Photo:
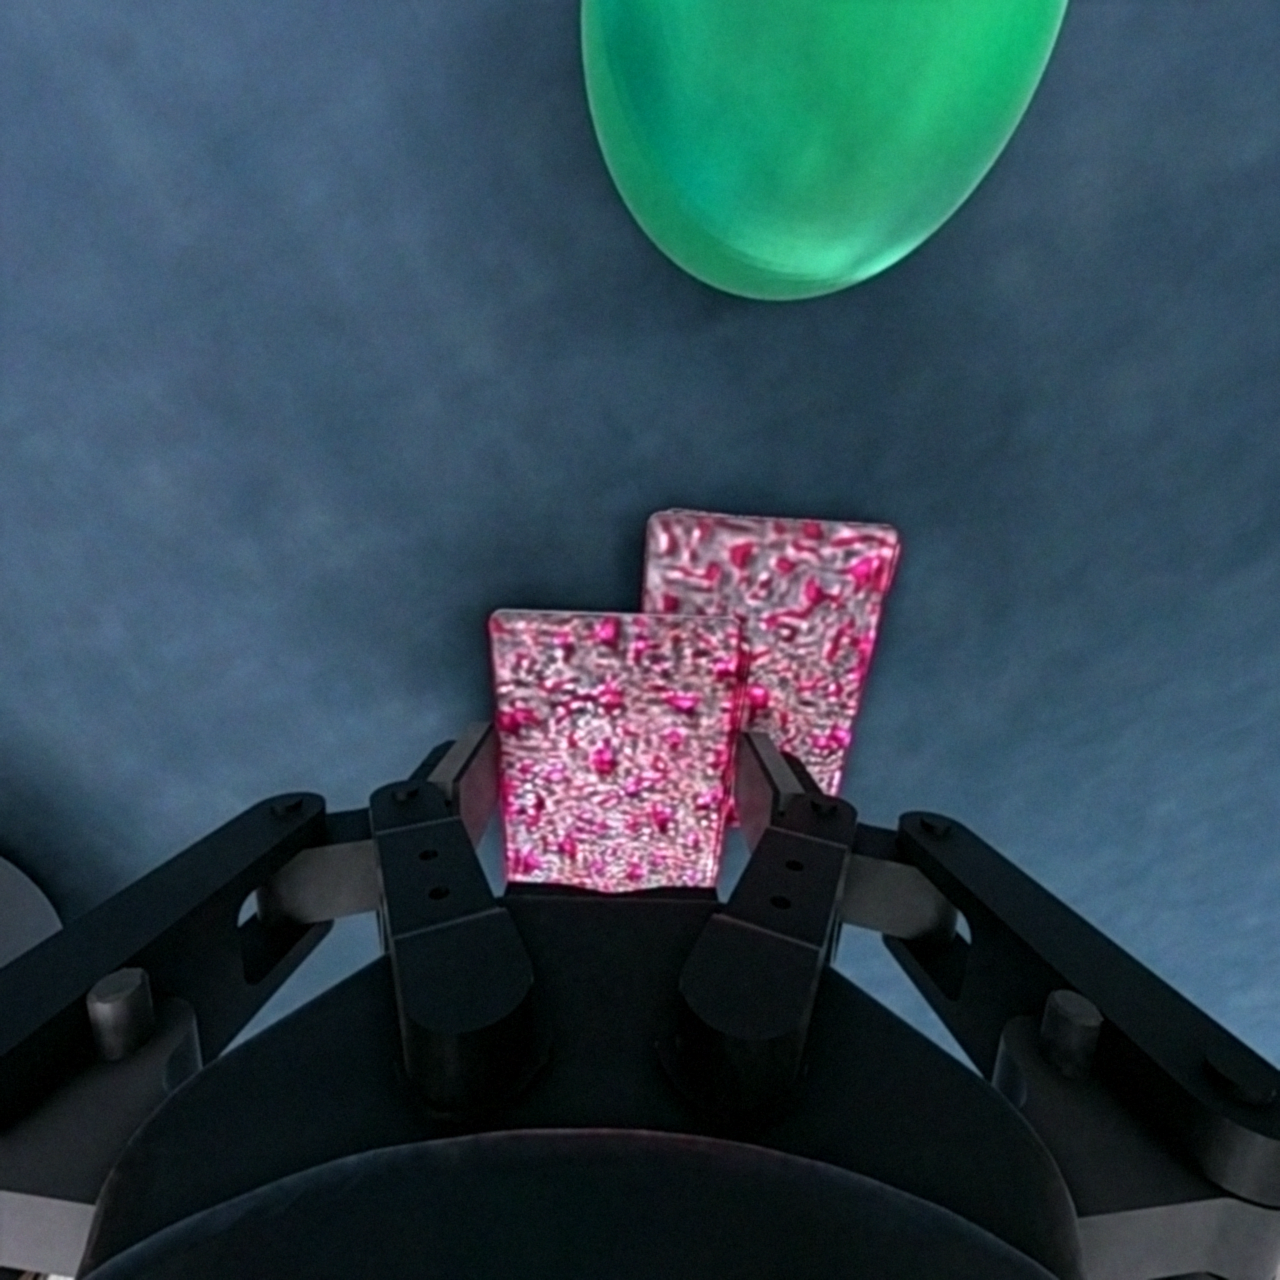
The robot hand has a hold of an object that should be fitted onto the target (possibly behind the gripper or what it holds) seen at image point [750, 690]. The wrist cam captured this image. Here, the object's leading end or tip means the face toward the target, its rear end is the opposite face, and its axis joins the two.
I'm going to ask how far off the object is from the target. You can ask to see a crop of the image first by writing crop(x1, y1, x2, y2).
crop(320, 330, 1110, 1120)
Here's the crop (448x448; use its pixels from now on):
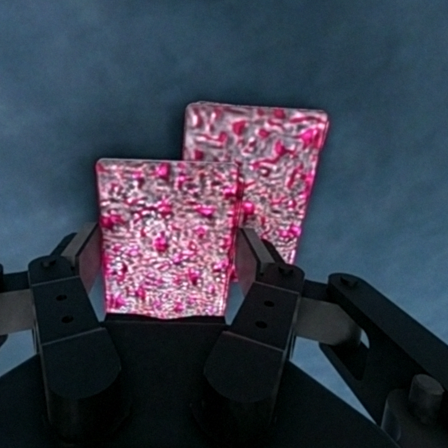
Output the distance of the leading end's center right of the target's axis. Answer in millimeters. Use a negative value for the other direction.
-37.5
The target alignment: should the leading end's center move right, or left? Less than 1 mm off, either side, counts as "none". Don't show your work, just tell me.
right
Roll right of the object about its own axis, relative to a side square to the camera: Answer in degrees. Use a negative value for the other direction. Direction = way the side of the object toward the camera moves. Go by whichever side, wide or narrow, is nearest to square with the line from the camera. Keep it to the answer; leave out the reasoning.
1
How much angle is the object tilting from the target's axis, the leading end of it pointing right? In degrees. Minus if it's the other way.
1
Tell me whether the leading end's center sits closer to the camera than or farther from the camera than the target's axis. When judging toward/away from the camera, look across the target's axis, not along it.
farther
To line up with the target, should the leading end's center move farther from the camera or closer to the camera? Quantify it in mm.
closer, 20.7 mm
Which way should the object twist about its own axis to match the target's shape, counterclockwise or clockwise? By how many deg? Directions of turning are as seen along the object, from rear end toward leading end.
0°
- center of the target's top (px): (243, 204)
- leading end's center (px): (171, 255)
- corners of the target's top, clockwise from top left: (185, 102), (331, 110), (288, 282), (173, 279)
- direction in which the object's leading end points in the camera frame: [-0.01, -0.41, 0.91]
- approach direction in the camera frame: [-0.03, -0.41, 0.91]
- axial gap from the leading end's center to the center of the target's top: 1.7 mm
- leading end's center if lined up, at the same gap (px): (244, 206)
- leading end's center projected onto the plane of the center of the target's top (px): (171, 253)
